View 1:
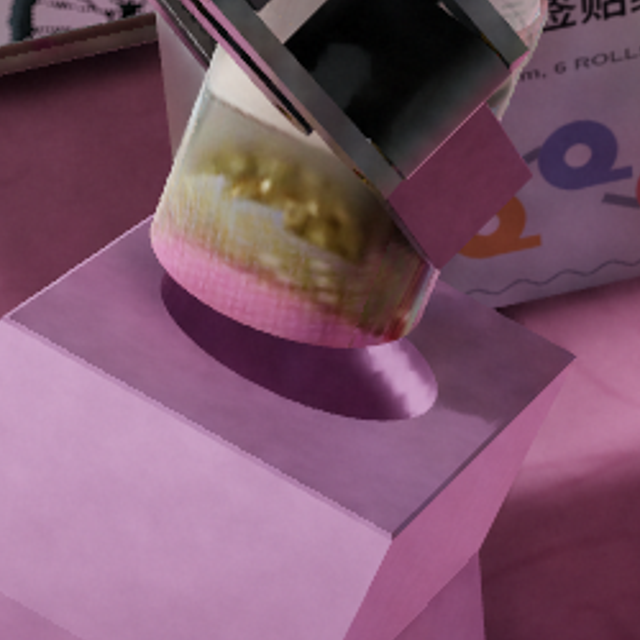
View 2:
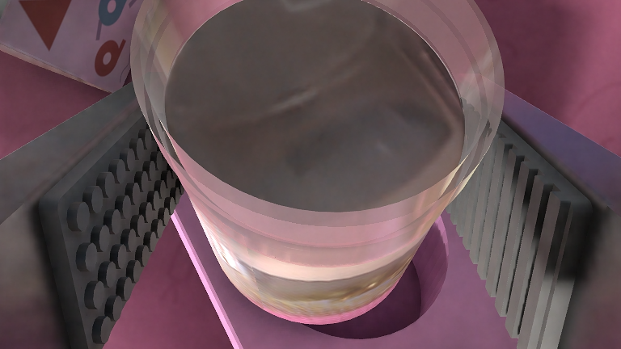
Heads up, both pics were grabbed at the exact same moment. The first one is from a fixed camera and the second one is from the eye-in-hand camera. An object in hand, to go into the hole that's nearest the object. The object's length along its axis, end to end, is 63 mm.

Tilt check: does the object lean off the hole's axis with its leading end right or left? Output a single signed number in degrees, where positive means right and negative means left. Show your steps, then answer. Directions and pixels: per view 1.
Leading end at [285, 272]
20 mm back along its center line: [322, 176]
If it were straight, that would be at [331, 176]
The difference has a component of 7.9 px left
At about 5.69 px/mm, that's 7.9 / 5.69 = 1.4 mm
Its rear end leans asin(1.4 / 20) = 4° that way, so its leading end points right
So: 4
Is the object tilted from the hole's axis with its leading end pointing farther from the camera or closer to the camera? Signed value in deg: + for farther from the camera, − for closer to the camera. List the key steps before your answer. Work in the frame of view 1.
If it were straight, the object would be seen about 69° from end-on
It's seen about 65° from end-on
Its rear end leans 69 - 65 = 4° closer to the camera, so its leading end points farther from the camera
So: 4
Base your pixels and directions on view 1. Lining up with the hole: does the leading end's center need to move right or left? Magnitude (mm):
7.1 mm right
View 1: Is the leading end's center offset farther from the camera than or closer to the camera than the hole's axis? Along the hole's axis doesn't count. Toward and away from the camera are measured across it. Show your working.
View 1: leading end at [285, 272], hole at [299, 337]
View 2: leading end at [309, 215], hole at [345, 230]
Let g be the gap along the axis, d the offset away from view 1's camera, and s the offset to the right in view 1
s ≈ -7.1 mm
In view 1 it looks 9.3 mm out along the axis: 0.93 g + 0.37 d = 9.3
In view 2 it looks -9.5 mm across the axis (right is positive): -0.77 d + 0.64 s = -9.5
Solving: g = 7.4 mm, d = 6.4 mm
So: farther
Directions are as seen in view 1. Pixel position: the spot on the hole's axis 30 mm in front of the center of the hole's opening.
[368, 192]
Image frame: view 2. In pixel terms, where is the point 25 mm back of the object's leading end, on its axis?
[311, 168]
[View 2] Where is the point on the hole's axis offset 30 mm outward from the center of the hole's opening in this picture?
[355, 166]
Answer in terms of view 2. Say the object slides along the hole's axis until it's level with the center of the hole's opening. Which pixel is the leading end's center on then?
[308, 229]
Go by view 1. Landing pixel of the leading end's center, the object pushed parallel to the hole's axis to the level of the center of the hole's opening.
[268, 307]
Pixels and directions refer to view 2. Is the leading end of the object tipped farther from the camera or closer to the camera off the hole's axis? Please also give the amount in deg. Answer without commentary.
6° farther
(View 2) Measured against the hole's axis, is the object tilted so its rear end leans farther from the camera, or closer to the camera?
closer
